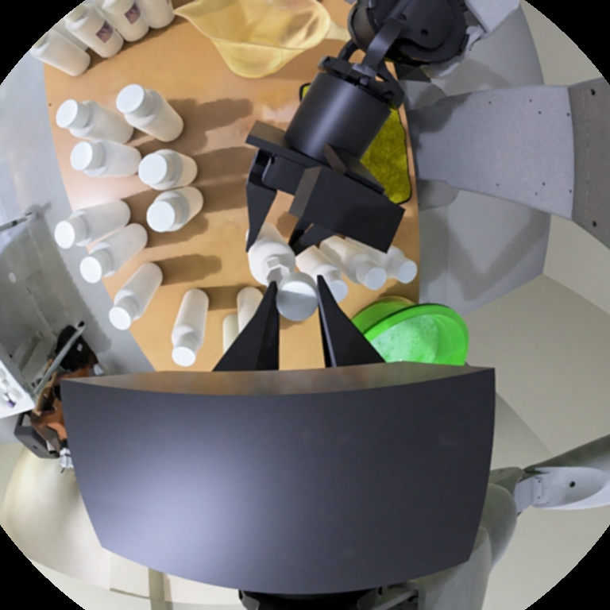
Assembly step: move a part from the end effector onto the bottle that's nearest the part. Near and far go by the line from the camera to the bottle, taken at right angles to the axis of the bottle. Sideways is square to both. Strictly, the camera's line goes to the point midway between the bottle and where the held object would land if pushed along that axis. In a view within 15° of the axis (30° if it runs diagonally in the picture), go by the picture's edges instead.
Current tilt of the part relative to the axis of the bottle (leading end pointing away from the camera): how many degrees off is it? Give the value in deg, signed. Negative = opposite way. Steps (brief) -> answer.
Leading end at [298, 289]
20 mm back along its center line: [297, 300]
If it were straight, that would be at [305, 303]
The difference has a component of 6.0 px closer to the camera
At about 1.47 px/mm, that's 6.0 / 1.47 = 4.1 mm
Its tail end leans asin(4.1 / 20) = 12° that way, so its leading end points farther from the camera
=> 12
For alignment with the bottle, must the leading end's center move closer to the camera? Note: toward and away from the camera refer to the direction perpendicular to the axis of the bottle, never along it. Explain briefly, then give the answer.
Leading end at [298, 289], bottle at [279, 278]
Gap along the axis ≈ 9.2 mm
Pushed straight on, it lands at [295, 284]
Its miss has a component of 12.1 px farther from the camera
Scale that way ≈ 1.33 px/mm
Offset = 12.1 / 1.33 = 9.1 mm
=> yes
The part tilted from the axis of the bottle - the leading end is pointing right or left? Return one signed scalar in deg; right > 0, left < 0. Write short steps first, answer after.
Leading end at [298, 289]
20 mm back along its center line: [297, 300]
If it were straight, that would be at [305, 303]
The difference has a component of 6.2 px left
At about 1.71 px/mm, that's 6.2 / 1.71 = 3.6 mm
Its tail end leans asin(3.6 / 20) = 10° that way, so its leading end points right
=> 10
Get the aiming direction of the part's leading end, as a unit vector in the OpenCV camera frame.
[0.00, -0.37, 0.93]
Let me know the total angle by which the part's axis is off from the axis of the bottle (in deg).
16 deg
